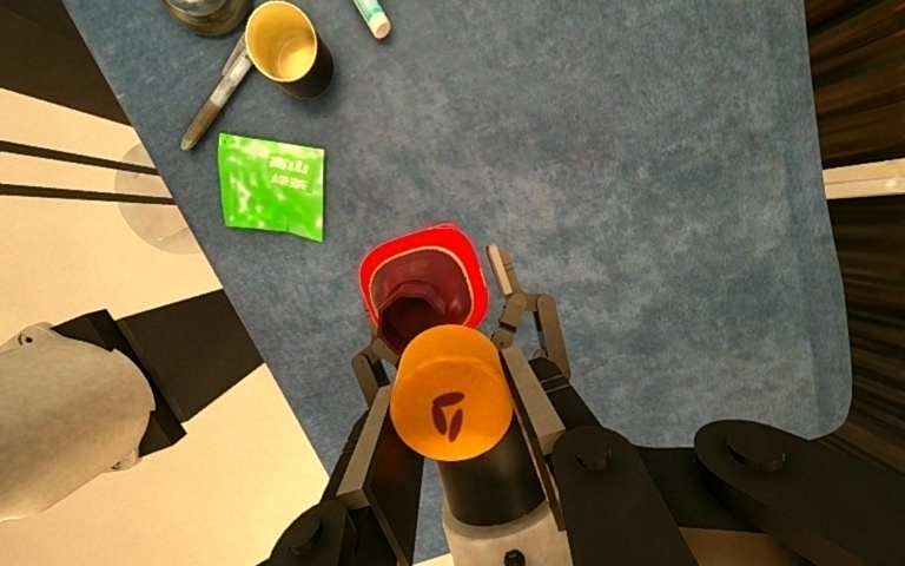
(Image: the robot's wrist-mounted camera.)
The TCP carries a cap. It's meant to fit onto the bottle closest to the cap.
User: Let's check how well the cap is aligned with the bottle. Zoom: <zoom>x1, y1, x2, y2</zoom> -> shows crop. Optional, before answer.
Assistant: <zoom>310, 220, 560, 470</zoom>
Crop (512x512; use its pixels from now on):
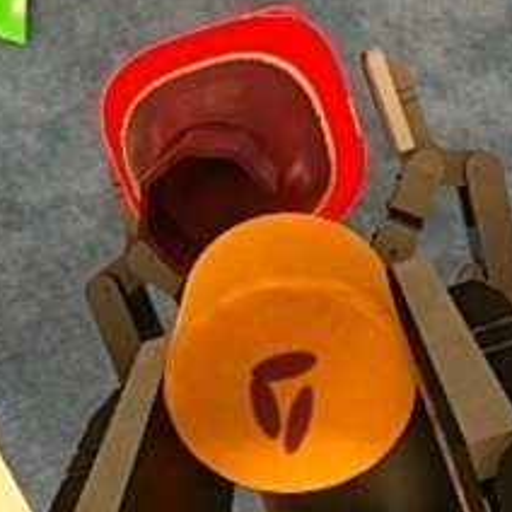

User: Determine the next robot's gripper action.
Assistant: Swing the cap's tail end 4 degrees towards the camera, pivoting on its leading end. Shift the cap 15.2 mm left and 5.1 mm towards the camera. Then slide it straight on.

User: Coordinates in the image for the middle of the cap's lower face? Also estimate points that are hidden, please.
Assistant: x=288, y=309

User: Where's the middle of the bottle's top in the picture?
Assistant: x=206, y=214

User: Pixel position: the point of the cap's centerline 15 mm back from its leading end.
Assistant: x=290, y=378

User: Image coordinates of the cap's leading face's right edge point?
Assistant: x=391, y=324

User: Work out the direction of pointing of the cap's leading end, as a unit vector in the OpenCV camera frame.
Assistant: [-0.02, -0.27, 0.96]

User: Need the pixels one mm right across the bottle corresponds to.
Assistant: 5.8

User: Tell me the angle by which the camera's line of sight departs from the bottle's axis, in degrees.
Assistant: 21 degrees

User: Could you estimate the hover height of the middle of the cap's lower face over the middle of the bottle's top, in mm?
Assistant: 18.7 mm

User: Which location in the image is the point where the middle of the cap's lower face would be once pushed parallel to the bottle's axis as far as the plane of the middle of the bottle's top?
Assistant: x=288, y=256
